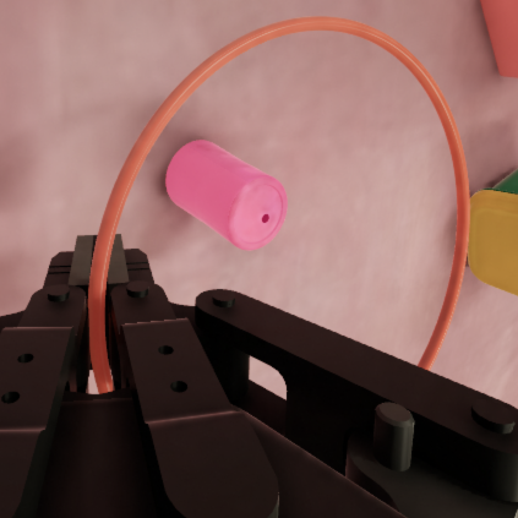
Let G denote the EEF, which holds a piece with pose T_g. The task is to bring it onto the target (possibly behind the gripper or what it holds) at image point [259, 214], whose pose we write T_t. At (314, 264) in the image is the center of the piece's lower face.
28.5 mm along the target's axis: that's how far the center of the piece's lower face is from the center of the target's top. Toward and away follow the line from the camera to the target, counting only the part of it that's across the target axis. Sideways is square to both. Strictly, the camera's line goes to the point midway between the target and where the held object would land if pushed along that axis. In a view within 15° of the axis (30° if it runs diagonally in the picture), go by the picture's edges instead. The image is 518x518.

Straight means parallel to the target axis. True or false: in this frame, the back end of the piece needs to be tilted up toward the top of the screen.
False
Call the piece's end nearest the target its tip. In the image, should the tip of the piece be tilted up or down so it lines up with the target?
up
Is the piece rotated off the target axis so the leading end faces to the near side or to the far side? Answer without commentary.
Far side
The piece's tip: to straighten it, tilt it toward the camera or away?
Toward, by 5°.
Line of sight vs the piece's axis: 50 deg
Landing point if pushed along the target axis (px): (251, 228)
